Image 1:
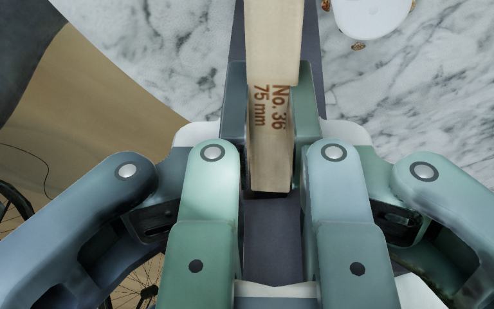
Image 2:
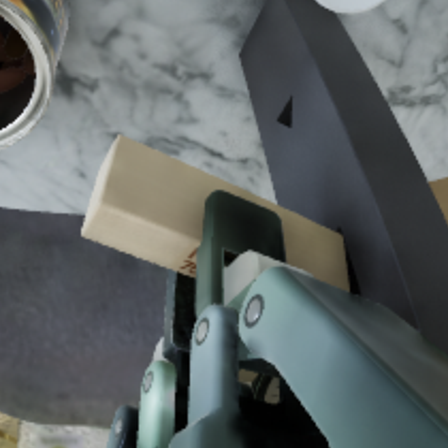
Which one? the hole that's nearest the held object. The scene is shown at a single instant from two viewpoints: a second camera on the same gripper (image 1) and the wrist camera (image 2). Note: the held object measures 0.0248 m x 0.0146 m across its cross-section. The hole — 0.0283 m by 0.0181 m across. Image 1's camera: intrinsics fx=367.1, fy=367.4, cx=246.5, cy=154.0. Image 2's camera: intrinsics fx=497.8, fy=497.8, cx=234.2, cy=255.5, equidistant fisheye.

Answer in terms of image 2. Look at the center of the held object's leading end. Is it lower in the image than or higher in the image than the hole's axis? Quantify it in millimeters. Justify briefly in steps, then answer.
Leading end at (332, 278), hole at (336, 277)
Gap along the axis ≈ 4.4 mm
Pushed straight in, it lands at (344, 279)
Its miss has a component of 1.6 px down in the image
Scale that way ≈ 3.18 px/mm
Offset = 1.6 / 3.18 = 0.5 mm
Answer: Lower, 0.5 mm
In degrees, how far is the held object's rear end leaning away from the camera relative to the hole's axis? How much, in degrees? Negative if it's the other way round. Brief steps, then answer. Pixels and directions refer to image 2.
If it were straight, the held object would be seen about 56° from end-on
It's seen about 55° from end-on
Its rear end leans 56 - 55 = 1° closer to the camera, so its leading end points farther from the camera
Answer: -1
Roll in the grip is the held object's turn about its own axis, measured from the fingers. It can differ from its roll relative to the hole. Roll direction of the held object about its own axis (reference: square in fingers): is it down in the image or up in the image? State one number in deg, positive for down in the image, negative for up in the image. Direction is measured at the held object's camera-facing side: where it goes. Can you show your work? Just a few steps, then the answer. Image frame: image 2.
Across its leading end, its midline runs from (328, 246) to (335, 313)
Square in the fingers, that would run from (327, 248) to (337, 312)
So it's rolled about 4° down in the image
Answer: +4
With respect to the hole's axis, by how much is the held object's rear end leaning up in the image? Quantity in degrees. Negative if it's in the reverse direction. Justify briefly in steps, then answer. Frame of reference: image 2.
Leading end at (332, 278)
50 mm back along its center line: (186, 218)
If it were straight, that would be at (174, 260)
The difference has a component of 43.2 px up in the image
At about 3.8 px/mm, that's 43.2 / 3.8 = 11.4 mm
Its rear end leans asin(11.4 / 50) = 13° that way, so its leading end points down in the image
Answer: +13
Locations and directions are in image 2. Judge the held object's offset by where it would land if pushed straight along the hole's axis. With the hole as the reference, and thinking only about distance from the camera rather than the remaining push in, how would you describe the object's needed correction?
Further from the camera
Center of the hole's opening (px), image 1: (265, 168)
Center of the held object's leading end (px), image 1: (271, 168)
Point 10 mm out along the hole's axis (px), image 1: (261, 155)
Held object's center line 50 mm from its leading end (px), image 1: (274, 57)
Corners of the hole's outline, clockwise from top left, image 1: (246, 143), (287, 140), (287, 197), (242, 200)
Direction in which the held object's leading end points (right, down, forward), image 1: [0.03, 0.70, 0.71]
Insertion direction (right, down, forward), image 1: [0.20, 0.57, 0.80]
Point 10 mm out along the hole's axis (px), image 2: (309, 274)
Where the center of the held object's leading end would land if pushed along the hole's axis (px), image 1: (273, 174)
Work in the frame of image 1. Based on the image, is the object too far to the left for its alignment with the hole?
No
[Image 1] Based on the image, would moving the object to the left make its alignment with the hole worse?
No
